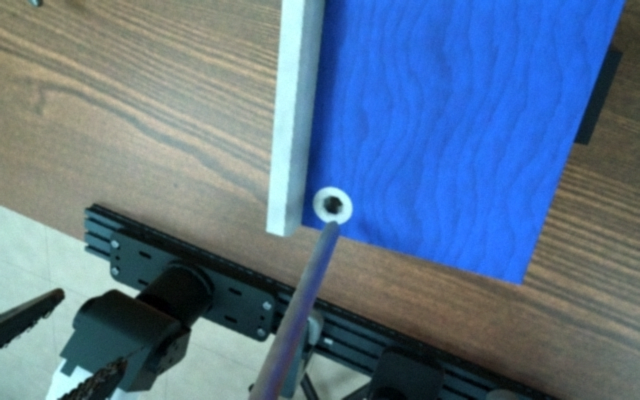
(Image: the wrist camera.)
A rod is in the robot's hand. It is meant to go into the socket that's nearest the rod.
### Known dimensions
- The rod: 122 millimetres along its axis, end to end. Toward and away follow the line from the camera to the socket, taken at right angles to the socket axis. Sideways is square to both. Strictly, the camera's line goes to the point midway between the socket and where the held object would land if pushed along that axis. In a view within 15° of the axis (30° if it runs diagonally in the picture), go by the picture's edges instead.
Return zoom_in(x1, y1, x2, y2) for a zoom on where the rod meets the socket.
zoom_in(290, 190, 390, 290)
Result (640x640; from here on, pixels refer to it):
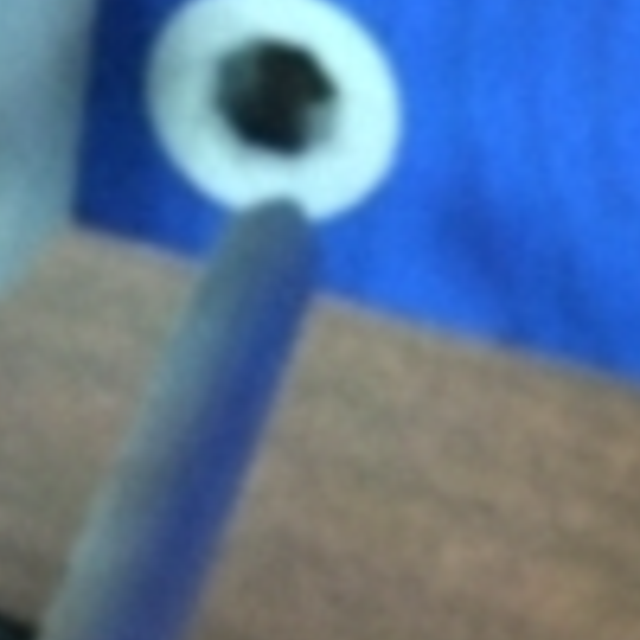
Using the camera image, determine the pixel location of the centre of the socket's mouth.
x=271, y=103
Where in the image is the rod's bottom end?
x=285, y=215
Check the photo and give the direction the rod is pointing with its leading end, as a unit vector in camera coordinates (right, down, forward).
[0.22, -0.44, 0.87]
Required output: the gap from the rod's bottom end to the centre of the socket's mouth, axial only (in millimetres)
11.8
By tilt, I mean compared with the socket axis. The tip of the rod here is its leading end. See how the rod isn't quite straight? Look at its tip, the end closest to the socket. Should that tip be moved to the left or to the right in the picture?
Right
